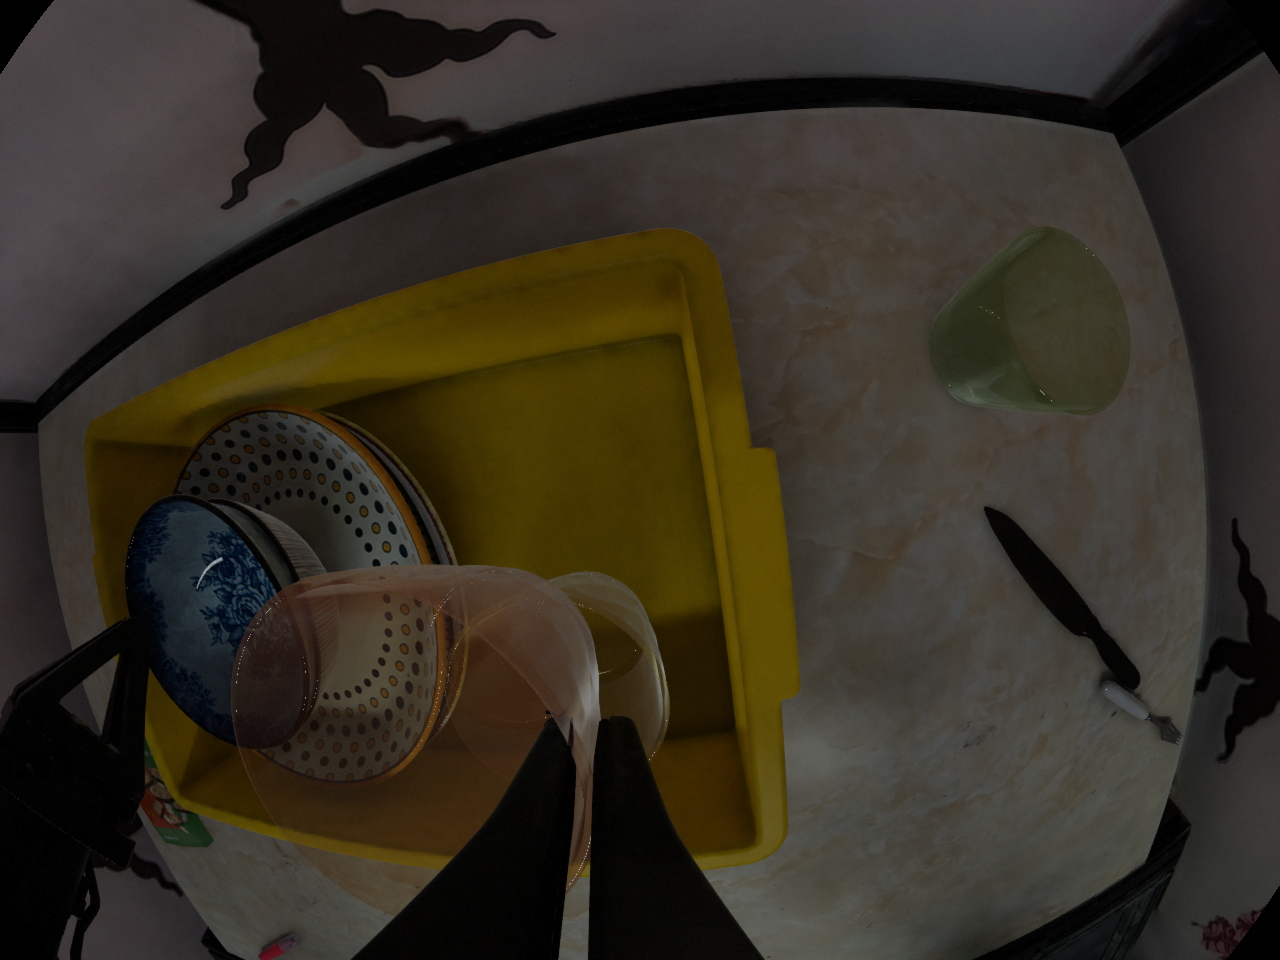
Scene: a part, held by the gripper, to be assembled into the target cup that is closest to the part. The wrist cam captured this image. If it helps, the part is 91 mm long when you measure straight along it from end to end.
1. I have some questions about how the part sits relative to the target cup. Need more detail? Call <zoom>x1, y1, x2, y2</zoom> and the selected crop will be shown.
<zoom>290, 270, 910, 890</zoom>
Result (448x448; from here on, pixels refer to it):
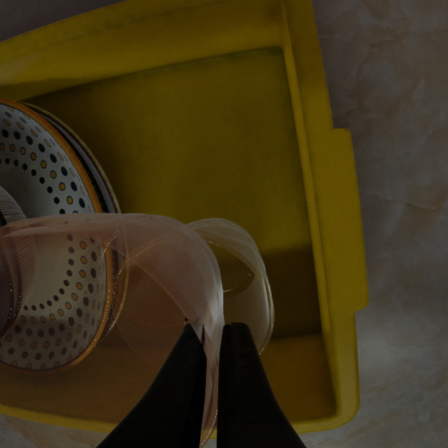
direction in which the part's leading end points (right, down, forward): [0.04, 0.02, 1.00]

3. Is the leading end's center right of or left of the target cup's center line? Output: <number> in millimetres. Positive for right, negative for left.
-14

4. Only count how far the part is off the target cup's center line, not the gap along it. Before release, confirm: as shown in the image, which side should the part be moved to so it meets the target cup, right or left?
Right
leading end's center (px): (157, 277)
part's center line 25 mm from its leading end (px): (141, 294)
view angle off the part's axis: 25 degrees

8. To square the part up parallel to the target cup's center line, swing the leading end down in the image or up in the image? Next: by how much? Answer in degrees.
4 degrees up

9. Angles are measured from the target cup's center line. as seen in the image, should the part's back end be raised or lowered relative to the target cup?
it should be lowered.
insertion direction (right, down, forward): [0.06, -0.04, 1.00]
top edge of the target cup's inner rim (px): (185, 238)
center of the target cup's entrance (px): (189, 314)
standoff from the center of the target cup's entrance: 2 mm
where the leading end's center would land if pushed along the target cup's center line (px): (159, 275)

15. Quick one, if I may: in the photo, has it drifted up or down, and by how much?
Up, 20 mm
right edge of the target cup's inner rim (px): (270, 318)
